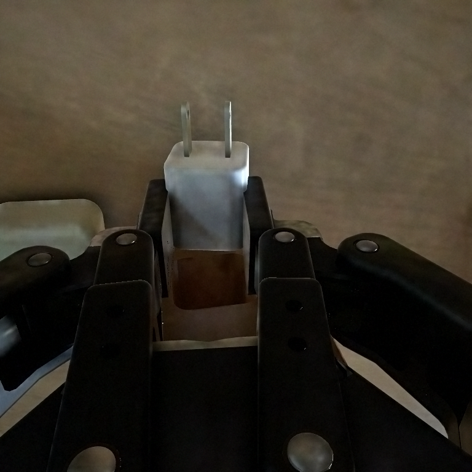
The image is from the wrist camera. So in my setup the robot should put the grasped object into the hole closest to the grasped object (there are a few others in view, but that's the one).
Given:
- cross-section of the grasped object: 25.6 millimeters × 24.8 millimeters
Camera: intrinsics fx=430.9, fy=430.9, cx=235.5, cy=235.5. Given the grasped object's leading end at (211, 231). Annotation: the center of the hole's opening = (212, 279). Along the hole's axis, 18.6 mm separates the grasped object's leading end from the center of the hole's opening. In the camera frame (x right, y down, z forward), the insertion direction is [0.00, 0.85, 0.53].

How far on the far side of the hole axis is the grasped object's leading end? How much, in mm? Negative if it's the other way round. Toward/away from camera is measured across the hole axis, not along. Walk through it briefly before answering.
Leading end at (211, 231), hole at (212, 279)
Gap along the axis ≈ 18.6 mm
Pushed straight in, it lands at (212, 274)
Its miss has a component of 4.3 px away from the camera
Scale that way ≈ 1.66 px/mm
Offset = 4.3 / 1.66 = 2.6 mm
So: 2.6
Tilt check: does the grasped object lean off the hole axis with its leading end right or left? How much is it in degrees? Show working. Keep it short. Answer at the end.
Leading end at (211, 231)
30 mm back along its center line: (208, 148)
If it were straight, that would be at (208, 148)
The difference has a component of 0.5 px left
At about 3.24 px/mm, that's 0.5 / 3.24 = 0.2 mm
Its tail end leans asin(0.2 / 30) = 0° that way
So: 0°
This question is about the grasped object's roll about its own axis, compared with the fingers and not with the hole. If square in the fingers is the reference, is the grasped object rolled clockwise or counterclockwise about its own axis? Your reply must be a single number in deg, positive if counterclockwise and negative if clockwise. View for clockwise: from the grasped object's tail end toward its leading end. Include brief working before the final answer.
Across its leading end, its midline runs from (175, 230) to (247, 232)
Square in the fingers, that would run from (175, 232) to (247, 230)
So it's rolled about 7° clockwise
So: -7
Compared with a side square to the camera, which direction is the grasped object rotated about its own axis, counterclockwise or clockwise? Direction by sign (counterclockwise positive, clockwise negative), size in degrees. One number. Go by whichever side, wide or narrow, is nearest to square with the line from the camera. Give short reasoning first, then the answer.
Across its leading end, its midline runs from (175, 230) to (247, 232)
Square to the camera, that would run from (175, 233) to (247, 230)
So it's rolled about 7° clockwise
So: -7
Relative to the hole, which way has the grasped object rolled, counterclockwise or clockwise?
clockwise
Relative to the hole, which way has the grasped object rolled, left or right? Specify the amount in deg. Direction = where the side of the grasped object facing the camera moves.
left, 14°
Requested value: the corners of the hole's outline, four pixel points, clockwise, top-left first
(169, 259), (244, 251), (262, 301), (174, 312)
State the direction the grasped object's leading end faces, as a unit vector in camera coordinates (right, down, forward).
[0.01, 0.86, 0.52]
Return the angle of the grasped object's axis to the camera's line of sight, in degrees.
59°
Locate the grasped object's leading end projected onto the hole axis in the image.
(211, 235)
